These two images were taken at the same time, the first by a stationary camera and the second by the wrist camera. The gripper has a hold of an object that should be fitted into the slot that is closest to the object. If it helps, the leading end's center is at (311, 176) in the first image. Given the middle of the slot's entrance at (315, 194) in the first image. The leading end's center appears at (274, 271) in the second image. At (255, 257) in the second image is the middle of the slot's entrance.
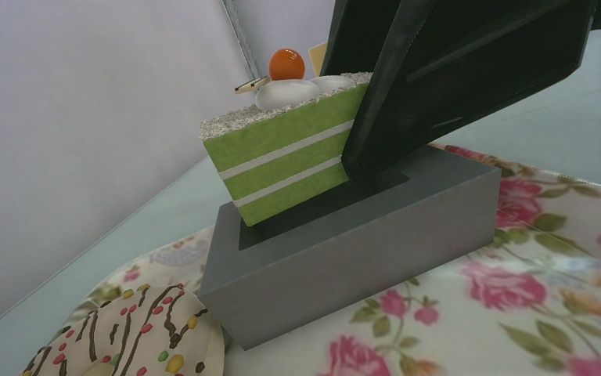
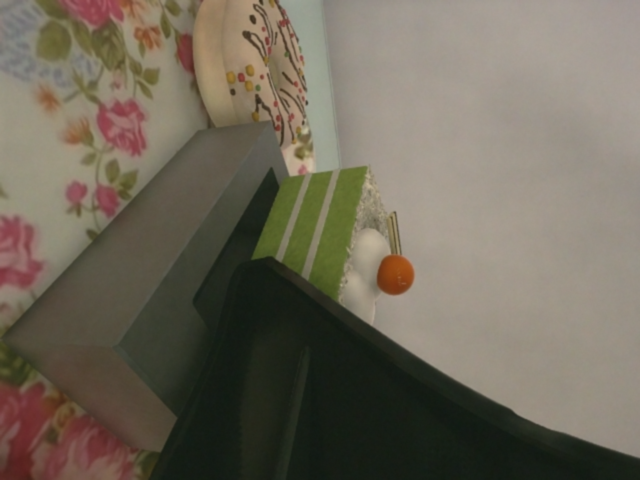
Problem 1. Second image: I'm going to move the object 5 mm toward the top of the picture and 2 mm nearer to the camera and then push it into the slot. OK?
No. Tilt the object's tail end 5° further from the camera, pivoting on its leading end. Twist it 10° clockwise, as seen from its tail end. Then make that move, and guide it straight in.
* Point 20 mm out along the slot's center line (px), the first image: (299, 150)
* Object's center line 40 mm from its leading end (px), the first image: (285, 71)
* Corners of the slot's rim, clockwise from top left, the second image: (271, 165), (294, 230), (235, 371), (190, 302)
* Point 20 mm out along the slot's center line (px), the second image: (311, 256)
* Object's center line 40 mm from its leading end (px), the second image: (392, 270)
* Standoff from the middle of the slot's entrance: 6 mm
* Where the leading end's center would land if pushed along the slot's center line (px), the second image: (258, 271)
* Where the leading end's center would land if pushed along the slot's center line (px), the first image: (316, 188)
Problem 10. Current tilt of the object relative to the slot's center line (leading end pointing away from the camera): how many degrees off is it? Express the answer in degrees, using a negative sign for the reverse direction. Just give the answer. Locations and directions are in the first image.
4
